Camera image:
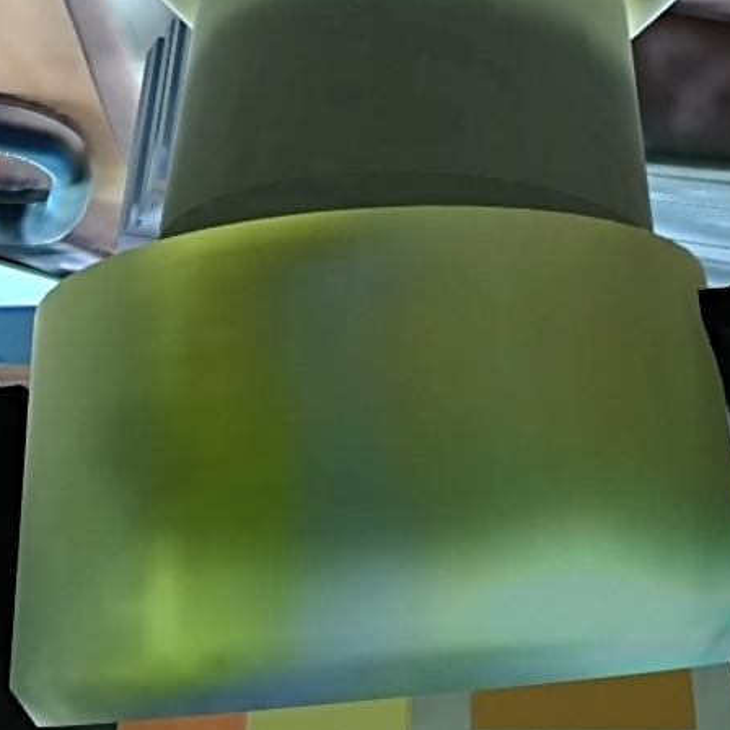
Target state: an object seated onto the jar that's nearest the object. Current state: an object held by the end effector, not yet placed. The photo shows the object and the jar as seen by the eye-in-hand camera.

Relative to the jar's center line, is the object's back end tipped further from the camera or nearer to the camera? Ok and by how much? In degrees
further, 3°

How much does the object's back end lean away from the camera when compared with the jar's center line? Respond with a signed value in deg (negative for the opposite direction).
+3

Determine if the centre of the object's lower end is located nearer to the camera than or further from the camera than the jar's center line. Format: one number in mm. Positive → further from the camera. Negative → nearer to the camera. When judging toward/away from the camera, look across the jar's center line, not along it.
-5

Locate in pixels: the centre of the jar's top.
[407, 269]

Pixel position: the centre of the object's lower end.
[380, 317]

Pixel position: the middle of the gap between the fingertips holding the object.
[398, 435]

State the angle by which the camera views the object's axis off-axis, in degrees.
76°

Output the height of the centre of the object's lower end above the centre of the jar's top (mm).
5 mm

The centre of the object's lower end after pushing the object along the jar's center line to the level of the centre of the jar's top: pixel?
[382, 246]

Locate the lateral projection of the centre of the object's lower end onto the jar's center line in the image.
[405, 337]

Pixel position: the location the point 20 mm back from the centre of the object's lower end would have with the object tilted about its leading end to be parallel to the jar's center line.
[370, 637]
